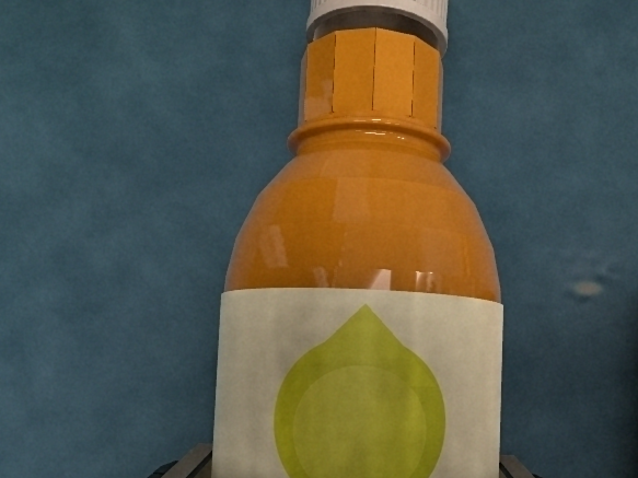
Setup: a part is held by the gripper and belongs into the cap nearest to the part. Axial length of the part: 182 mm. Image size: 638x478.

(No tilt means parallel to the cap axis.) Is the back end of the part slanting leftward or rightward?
It slants rightward.
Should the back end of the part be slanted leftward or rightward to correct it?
It should be slanted leftward.
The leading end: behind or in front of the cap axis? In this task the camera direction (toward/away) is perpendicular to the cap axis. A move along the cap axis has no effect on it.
in front
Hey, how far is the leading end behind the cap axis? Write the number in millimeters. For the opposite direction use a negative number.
-25
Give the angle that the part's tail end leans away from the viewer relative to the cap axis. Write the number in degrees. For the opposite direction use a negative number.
-1
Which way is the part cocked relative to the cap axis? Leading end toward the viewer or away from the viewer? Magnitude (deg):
1 degree away
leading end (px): (372, 65)
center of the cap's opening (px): (376, 45)
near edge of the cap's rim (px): (378, 10)
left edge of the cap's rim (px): (313, 40)
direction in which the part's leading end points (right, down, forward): [0.04, -1.00, 0.06]
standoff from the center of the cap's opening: 18 mm
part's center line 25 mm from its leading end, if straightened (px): (365, 163)
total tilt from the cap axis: 2 degrees
